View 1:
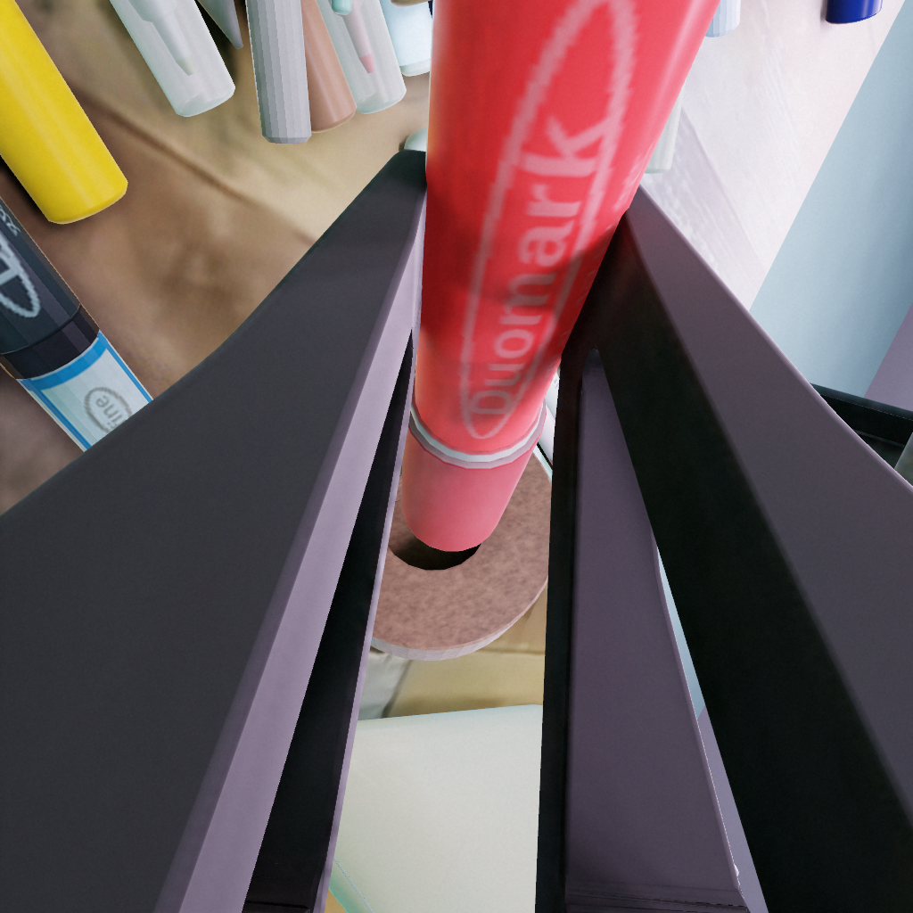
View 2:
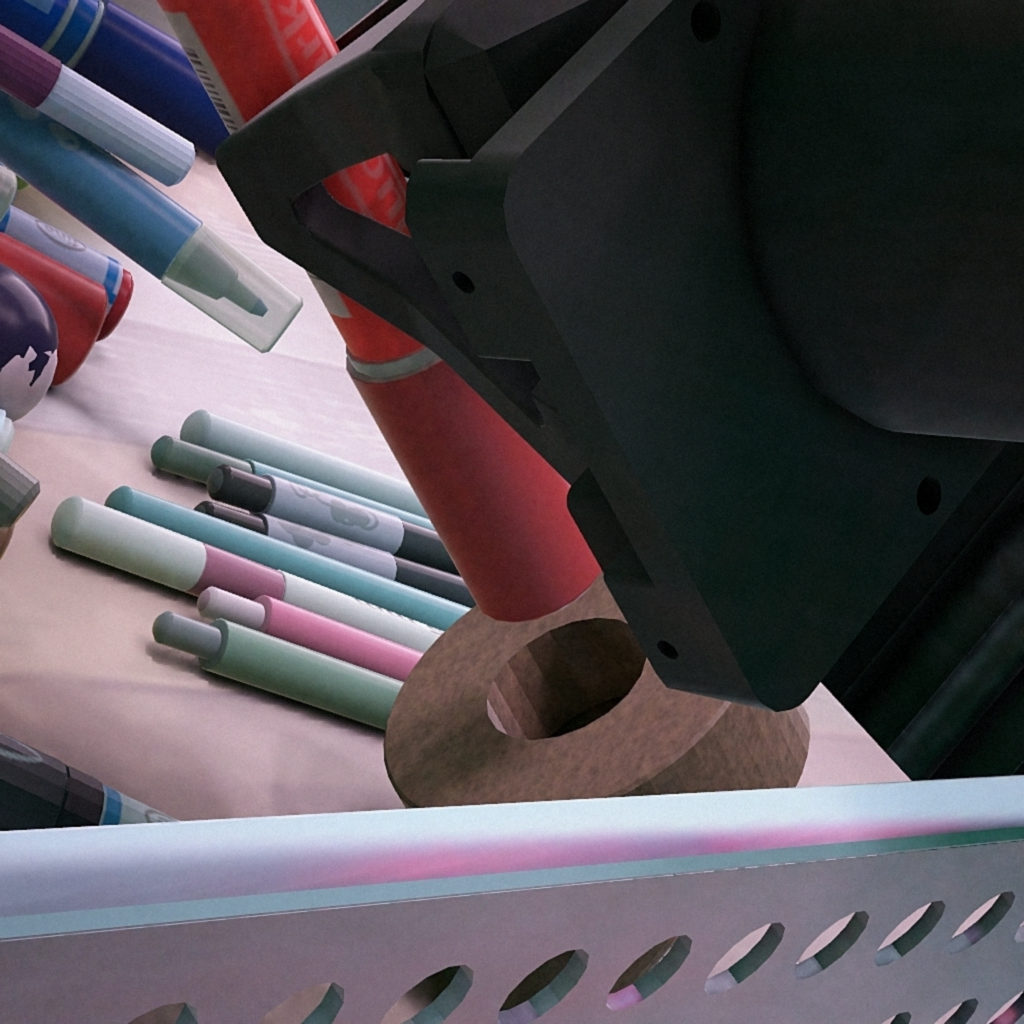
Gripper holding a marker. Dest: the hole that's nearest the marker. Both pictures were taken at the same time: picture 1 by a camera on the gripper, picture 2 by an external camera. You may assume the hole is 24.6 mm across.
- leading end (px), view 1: (451, 503)
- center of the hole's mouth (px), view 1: (433, 516)
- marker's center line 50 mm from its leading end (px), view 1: (480, 378)
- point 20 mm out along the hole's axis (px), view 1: (439, 484)
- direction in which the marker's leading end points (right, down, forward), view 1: [-0.08, 0.39, 0.92]
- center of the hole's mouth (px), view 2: (566, 677)
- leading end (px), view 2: (543, 578)
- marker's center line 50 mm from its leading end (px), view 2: (392, 295)
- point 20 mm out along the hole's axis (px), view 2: (509, 574)
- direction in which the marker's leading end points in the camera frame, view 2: [0.40, 0.74, 0.54]
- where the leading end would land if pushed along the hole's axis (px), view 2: (591, 666)
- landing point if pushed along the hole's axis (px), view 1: (445, 529)

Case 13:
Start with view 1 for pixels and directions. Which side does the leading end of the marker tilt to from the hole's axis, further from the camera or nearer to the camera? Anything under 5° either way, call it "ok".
ok

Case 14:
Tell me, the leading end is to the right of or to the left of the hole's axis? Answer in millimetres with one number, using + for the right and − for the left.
3.2

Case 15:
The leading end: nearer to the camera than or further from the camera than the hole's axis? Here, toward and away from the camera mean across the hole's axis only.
nearer

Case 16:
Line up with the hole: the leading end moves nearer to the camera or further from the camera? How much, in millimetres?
further, 2.5 mm
